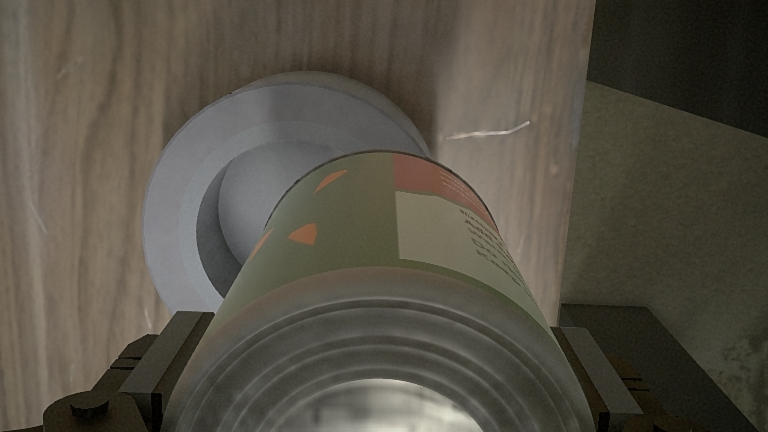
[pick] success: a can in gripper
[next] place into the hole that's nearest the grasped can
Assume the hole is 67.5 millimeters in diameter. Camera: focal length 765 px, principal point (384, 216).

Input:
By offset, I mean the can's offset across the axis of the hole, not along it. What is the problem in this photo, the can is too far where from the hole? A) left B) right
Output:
B

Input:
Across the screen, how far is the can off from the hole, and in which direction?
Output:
27.1 mm to the right

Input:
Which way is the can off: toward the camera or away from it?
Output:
Toward the camera, 12.8 mm.

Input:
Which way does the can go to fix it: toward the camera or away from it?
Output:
Away from the camera, 12.8 mm.

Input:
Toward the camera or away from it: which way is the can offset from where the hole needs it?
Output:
Toward
